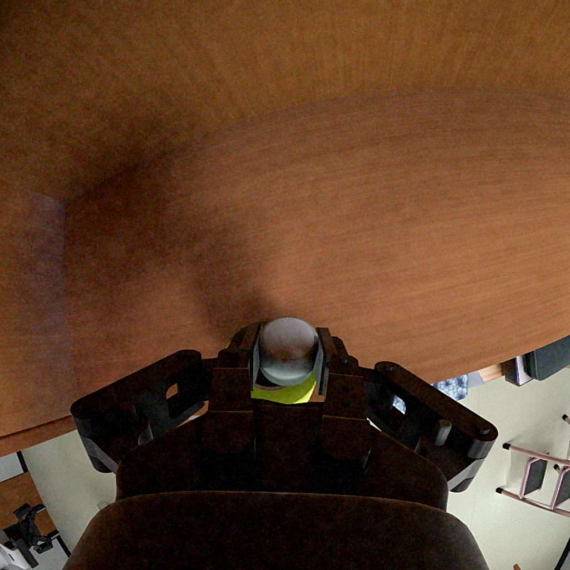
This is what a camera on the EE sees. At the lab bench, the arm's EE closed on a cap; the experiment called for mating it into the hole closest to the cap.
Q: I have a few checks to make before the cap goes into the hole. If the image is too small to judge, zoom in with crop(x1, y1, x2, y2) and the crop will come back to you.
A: crop(190, 300, 360, 470)
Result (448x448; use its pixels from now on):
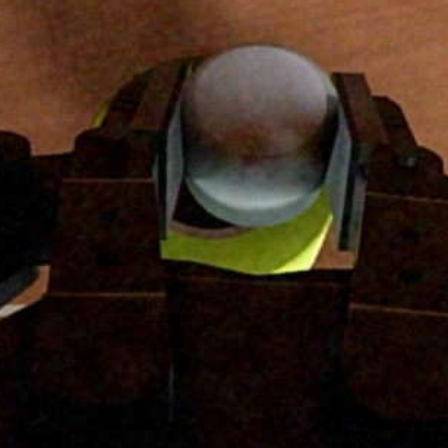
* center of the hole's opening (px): (211, 162)
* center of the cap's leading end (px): (255, 161)
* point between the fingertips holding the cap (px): (258, 121)
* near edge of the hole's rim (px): (206, 229)
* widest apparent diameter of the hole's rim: 144 px
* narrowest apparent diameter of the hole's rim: 129 px
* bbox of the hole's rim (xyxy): [139, 100, 283, 229]
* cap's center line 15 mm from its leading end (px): (258, 124)
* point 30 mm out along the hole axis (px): (210, 93)
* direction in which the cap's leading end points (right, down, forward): [-0.04, 0.71, 0.70]
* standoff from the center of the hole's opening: 3.7 mm
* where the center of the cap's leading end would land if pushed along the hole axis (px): (254, 169)
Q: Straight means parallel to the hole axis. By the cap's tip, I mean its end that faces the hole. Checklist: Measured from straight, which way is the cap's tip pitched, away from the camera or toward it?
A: The tip is pitched 5° toward the camera.
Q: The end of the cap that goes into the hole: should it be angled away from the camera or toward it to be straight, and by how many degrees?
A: Away from the camera, 5°
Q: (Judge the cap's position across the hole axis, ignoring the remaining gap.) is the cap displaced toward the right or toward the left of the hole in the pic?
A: toward the right
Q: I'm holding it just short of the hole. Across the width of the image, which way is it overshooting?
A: To the right.
